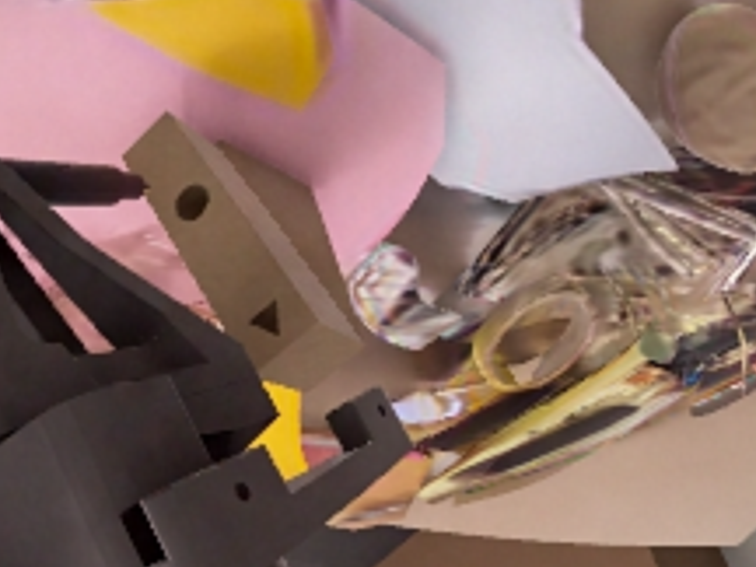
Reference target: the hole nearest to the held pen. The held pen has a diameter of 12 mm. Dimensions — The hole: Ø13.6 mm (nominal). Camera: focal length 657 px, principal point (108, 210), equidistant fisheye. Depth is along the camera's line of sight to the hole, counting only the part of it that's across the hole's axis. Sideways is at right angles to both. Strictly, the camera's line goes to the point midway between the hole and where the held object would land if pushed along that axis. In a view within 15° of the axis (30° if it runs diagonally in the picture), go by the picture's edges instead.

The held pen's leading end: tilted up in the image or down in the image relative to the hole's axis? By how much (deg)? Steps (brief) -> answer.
Leading end at (148, 186)
30 mm back along its center line: (81, 184)
If it were straight, that would be at (82, 147)
The difference has a component of 31.7 px down in the image
At about 3.57 px/mm, that's 31.7 / 3.57 = 8.9 mm
Its back end leans asin(8.9 / 30) = 17° that way, so its leading end points up in the image
So: 17° up

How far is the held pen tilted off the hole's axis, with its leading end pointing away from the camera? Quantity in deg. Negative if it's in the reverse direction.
12

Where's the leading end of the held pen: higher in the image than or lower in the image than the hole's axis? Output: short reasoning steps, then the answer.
Leading end at (148, 186), hole at (191, 202)
Gap along the axis ≈ 22.3 mm
Pushed straight in, it lands at (189, 211)
Its miss has a component of 9.0 px down in the image
Scale that way ≈ 2.97 px/mm
Offset = 9.0 / 2.97 = 3.0 mm
So: Lower

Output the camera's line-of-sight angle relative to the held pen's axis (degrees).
38

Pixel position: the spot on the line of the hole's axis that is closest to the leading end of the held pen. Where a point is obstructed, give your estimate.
(151, 177)
